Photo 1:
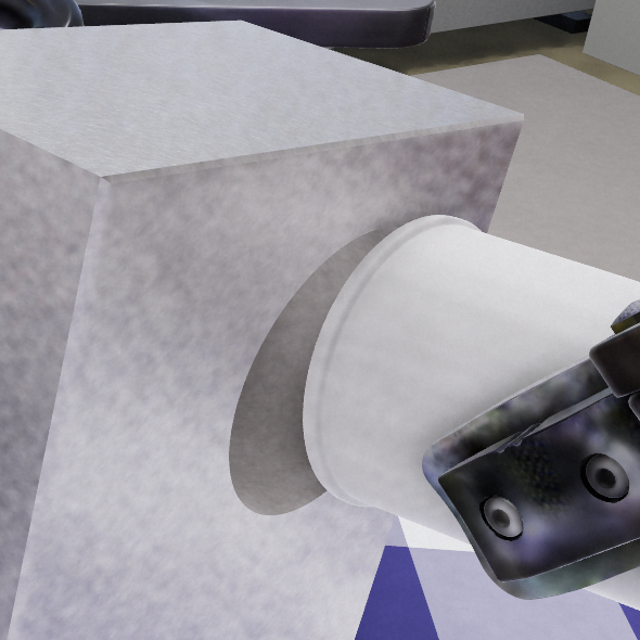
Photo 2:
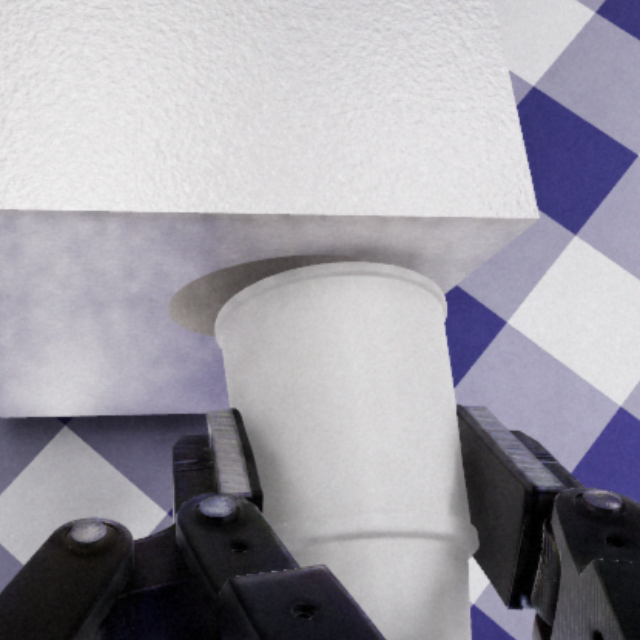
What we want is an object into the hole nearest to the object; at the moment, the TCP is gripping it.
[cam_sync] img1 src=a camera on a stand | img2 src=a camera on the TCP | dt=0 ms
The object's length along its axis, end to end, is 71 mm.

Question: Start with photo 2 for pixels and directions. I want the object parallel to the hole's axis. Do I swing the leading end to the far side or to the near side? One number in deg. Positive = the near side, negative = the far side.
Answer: 9
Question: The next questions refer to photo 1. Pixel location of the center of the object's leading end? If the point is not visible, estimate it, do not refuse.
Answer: [402, 360]
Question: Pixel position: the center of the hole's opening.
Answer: [337, 374]
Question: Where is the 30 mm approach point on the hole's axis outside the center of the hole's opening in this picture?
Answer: [526, 474]
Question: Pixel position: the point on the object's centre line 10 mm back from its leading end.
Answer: [463, 382]
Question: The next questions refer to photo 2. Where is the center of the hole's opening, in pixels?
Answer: [283, 302]
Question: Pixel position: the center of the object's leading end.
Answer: [328, 319]
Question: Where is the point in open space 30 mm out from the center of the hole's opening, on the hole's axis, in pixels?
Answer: [299, 443]
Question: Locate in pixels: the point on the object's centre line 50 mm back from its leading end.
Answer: [358, 564]
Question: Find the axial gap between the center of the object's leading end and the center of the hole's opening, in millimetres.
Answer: 5.2 mm
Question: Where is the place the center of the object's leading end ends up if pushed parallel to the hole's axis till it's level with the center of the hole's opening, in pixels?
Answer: [325, 296]
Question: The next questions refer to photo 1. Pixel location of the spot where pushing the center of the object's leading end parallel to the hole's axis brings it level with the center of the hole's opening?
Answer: [372, 345]
